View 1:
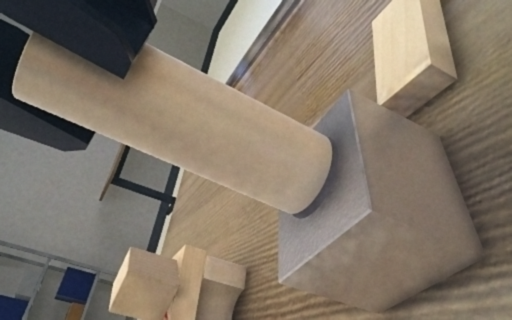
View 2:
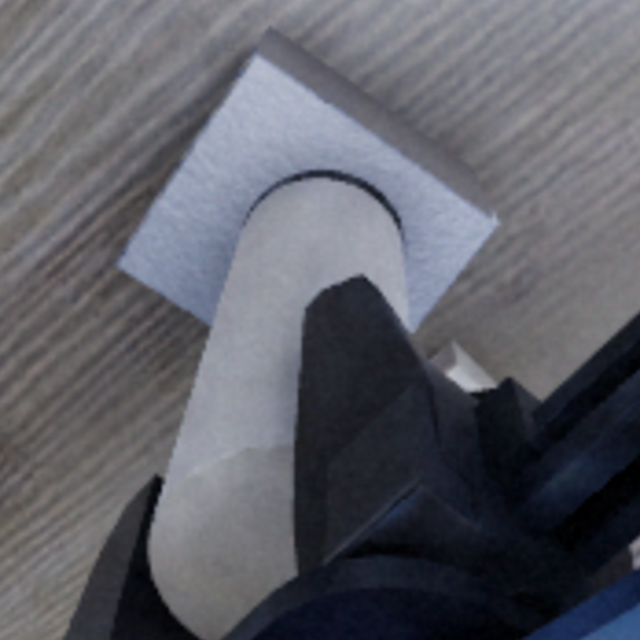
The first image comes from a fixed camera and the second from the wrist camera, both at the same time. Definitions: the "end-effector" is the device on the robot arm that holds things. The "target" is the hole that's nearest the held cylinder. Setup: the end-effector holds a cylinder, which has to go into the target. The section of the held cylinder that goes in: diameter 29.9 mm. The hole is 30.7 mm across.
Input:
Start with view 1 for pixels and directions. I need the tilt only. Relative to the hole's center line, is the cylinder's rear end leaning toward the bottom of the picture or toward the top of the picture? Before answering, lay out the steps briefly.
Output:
Leading end at x=304, y=173
50 mm back along its center line: x=173, y=111
If it were straight, that would be at x=170, y=117
The difference has a component of 7.1 px toward the top of the picture
At about 3.23 px/mm, that's 7.1 / 3.23 = 2.2 mm
Its rear end leans asin(2.2 / 50) = 3° that way, so its leading end points toward the bottom of the picture
Final answer: Up
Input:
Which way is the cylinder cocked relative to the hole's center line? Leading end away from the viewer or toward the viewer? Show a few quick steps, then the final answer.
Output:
If it were straight, the cylinder would be seen about 64° from end-on
It's seen about 63° from end-on
Its rear end leans 64 - 63 = 1° toward the viewer, so its leading end points away from the viewer
Final answer: Away
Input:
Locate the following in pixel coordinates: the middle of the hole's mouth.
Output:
x=311, y=177
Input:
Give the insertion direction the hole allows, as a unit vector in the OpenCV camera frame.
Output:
[0.88, 0.36, 0.32]
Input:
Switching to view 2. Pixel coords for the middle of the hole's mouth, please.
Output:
x=322, y=251
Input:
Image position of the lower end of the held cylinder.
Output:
x=320, y=257
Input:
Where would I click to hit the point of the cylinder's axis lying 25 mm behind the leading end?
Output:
x=313, y=314
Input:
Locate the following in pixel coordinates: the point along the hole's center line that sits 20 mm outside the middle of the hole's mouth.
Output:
x=320, y=289
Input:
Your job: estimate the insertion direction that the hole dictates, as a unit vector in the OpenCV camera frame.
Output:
[0.07, -0.44, 0.90]
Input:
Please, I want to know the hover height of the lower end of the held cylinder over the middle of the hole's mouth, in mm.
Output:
3.1
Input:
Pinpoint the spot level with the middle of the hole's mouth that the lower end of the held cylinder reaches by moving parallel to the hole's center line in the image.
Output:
x=320, y=252
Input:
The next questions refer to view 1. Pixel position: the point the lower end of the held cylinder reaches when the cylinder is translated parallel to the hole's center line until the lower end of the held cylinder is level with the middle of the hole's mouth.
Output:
x=312, y=176
